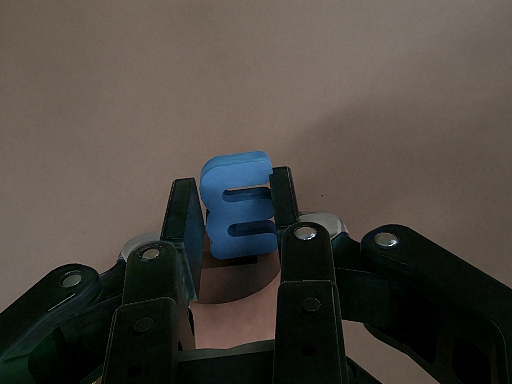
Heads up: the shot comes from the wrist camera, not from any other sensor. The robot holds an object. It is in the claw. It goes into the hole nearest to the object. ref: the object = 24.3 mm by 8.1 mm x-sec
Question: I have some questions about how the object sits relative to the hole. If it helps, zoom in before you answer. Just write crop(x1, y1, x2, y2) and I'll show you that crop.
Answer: crop(130, 70, 370, 310)
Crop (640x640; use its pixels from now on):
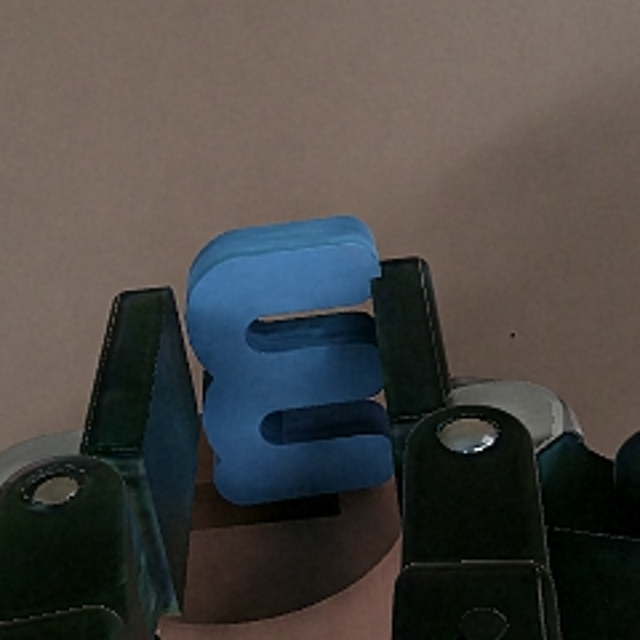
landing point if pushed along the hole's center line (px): (307, 484)
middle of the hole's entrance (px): (241, 501)
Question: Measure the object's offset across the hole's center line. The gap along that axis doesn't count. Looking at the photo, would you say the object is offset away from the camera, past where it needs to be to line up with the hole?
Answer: Yes
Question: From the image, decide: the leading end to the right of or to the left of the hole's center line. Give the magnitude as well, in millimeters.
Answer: right, 9.1 mm
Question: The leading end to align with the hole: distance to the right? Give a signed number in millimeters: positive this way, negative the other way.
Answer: -9.1
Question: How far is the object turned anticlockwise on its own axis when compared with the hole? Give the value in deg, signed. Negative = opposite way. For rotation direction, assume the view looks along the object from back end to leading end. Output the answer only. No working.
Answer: 1
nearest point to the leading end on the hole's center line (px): (240, 497)
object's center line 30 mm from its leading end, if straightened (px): (282, 285)
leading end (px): (307, 480)
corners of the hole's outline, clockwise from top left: (147, 488), (336, 469), (340, 515), (141, 535)
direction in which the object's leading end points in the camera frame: [0.09, 0.86, 0.51]
